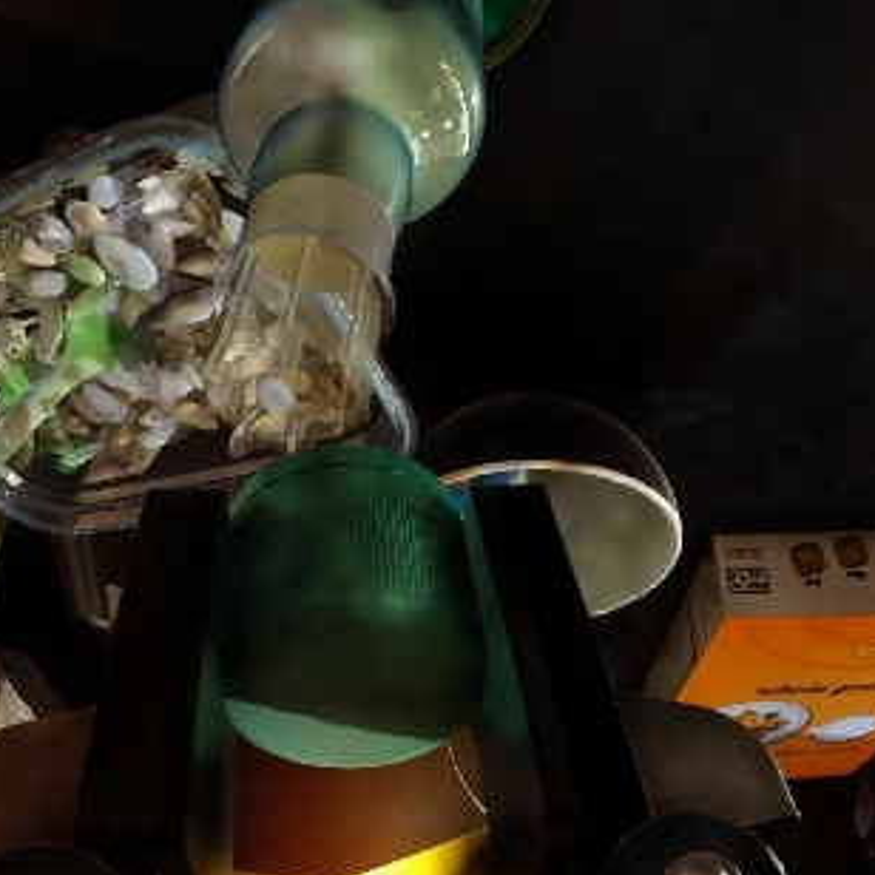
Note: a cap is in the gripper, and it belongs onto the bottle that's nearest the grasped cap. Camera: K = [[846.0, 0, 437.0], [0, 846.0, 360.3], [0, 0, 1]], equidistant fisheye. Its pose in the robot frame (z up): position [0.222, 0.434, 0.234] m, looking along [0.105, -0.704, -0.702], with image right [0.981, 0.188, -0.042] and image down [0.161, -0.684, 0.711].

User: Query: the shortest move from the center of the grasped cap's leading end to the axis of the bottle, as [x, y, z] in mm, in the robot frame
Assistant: [-9.6, 0.3, 0.0]
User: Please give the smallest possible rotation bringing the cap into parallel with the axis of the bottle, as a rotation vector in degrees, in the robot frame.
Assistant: [16, -6, 0]
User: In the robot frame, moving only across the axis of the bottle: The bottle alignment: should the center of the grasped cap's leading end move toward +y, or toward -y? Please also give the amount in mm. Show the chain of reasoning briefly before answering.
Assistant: Move to the right ≈ -9.6 mm, along [1.00, -0.03, 0.00]
Move away from the viewer ≈ 0.0 mm, along [-0.03, -1.00, 0.00]
y: -9.6 × -0.03 + 0.0 × -1.0 = 0.3 mm
Final answer: 0.3 mm +y
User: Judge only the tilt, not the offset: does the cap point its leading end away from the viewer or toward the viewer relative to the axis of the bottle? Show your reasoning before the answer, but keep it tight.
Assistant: If it were straight, the cap would be seen about 58° from end-on
It's seen about 42° from end-on
Its tail end leans 58 - 42 = 16° toward the viewer, so its leading end points away from the viewer
Final answer: away
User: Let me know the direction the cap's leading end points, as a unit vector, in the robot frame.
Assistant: [-0.10, -0.28, -0.96]
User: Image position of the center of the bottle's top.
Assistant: [282, 389]
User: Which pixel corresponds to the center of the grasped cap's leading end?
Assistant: [344, 538]
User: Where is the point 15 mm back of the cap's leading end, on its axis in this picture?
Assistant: [349, 646]
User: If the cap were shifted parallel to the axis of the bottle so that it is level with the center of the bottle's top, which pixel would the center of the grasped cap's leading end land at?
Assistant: [362, 404]
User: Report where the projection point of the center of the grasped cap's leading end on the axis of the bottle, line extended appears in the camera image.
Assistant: [254, 522]
